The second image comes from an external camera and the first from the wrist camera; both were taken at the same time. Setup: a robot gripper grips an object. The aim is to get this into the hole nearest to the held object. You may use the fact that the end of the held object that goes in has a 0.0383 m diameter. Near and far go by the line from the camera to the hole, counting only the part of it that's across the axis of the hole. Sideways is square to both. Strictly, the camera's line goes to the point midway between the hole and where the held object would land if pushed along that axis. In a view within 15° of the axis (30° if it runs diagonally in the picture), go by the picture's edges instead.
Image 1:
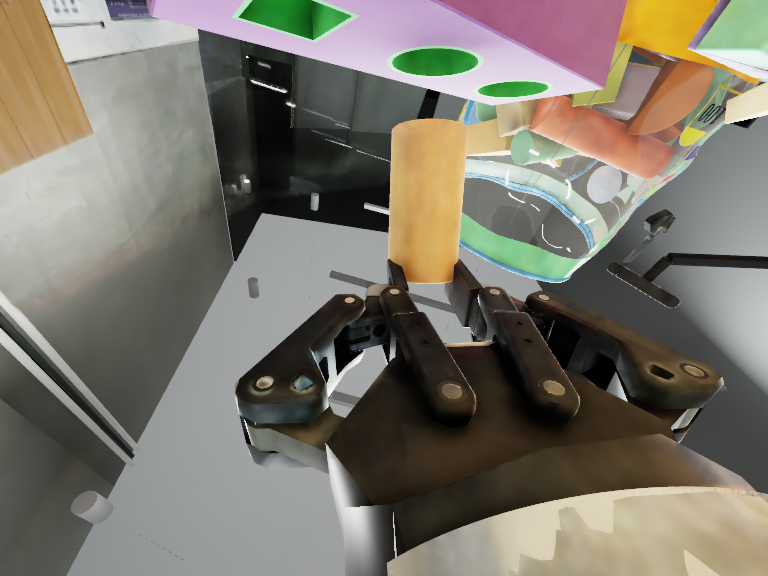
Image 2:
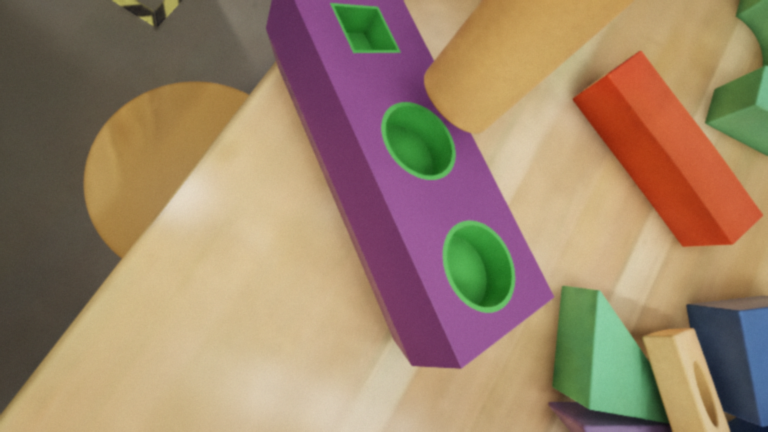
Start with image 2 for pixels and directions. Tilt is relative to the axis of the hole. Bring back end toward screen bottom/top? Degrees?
Toward screen bottom, 2°
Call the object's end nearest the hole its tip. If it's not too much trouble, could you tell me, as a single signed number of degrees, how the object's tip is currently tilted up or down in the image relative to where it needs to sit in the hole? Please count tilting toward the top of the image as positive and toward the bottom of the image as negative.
-2°
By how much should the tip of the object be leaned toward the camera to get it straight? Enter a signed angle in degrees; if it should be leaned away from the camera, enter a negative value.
-8°
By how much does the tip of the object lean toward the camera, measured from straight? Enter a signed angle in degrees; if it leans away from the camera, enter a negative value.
8°
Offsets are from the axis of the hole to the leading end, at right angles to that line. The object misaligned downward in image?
No
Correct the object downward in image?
Yes
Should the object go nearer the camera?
Yes
